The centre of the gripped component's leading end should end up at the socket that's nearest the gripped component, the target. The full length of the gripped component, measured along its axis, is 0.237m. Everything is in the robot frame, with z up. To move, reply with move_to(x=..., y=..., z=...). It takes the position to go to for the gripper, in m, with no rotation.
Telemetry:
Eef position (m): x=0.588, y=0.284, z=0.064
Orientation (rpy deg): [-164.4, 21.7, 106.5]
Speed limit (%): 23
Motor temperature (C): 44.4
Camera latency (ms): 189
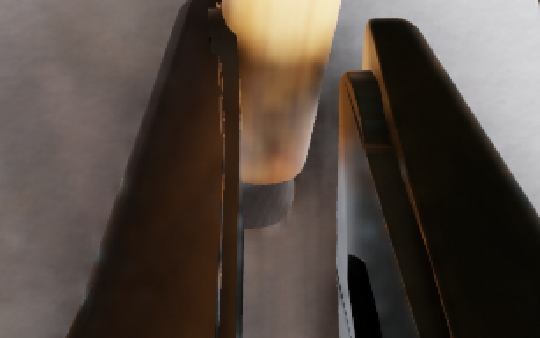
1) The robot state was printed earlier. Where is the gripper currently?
x=0.588, y=0.284, z=0.064
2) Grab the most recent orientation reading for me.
[-164.4, 21.7, 106.5]
